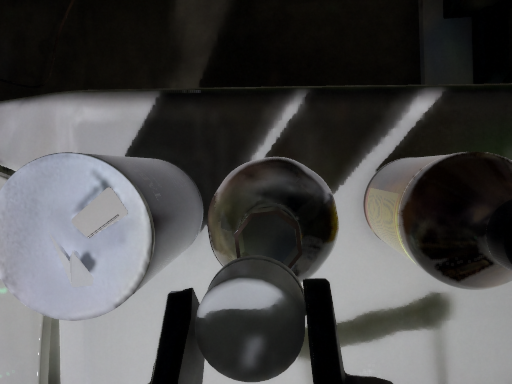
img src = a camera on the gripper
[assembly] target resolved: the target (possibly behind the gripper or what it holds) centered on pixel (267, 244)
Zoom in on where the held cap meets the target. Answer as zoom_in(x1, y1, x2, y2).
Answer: zoom_in(140, 144, 380, 384)
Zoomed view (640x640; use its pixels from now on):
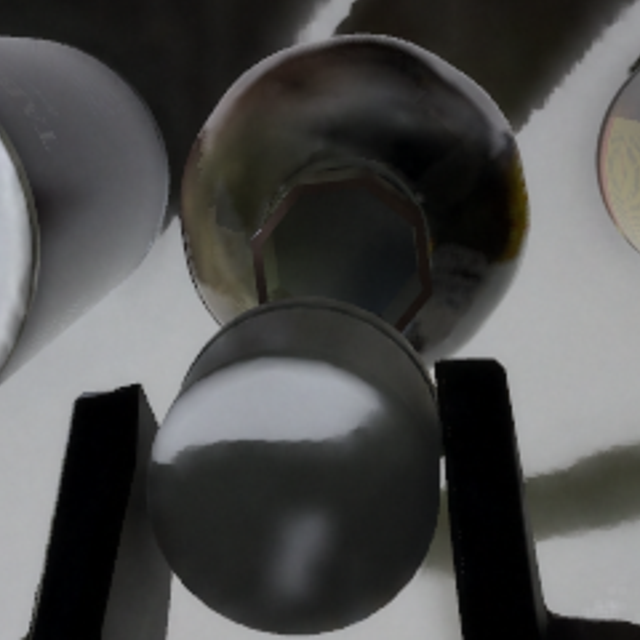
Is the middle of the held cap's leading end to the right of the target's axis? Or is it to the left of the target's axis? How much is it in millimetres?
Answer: Left, 2.8 mm
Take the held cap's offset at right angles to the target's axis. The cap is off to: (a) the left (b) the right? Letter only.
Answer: a
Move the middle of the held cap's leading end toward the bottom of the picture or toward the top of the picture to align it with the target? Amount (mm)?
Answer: Up, 14.3 mm
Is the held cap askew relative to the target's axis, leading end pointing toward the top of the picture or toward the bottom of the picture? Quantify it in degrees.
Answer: Up, 3°
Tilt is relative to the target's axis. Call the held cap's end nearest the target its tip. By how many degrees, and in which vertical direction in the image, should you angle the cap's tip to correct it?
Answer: 3° down
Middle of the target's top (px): (341, 267)
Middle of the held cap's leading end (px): (309, 426)
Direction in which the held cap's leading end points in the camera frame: [0.08, -0.10, 0.99]
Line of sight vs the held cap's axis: 21°
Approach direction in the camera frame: [0.06, -0.05, 1.00]
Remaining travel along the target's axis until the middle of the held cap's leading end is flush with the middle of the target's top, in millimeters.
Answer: Unclear from nearly end-on: about 12 to 29 mm. A side view would help.
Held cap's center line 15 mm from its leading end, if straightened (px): (299, 471)
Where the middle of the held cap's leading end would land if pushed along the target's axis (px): (320, 370)
